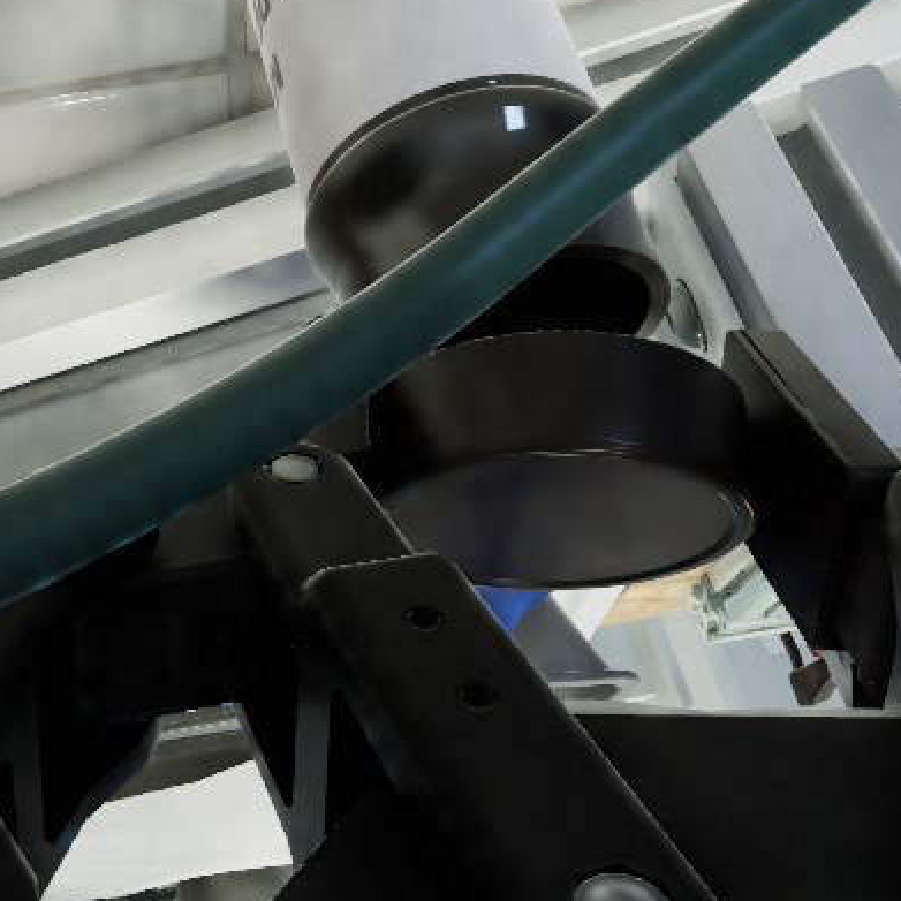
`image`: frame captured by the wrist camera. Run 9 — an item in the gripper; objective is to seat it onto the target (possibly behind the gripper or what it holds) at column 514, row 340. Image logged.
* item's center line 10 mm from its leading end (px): (553, 498)
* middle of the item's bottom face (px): (547, 419)
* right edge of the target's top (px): (672, 286)
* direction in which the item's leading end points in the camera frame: [0.06, -0.85, 0.53]
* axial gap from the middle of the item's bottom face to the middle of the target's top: 12 mm
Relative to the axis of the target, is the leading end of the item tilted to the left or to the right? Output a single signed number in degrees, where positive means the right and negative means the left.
15
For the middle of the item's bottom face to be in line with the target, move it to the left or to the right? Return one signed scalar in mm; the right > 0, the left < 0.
0
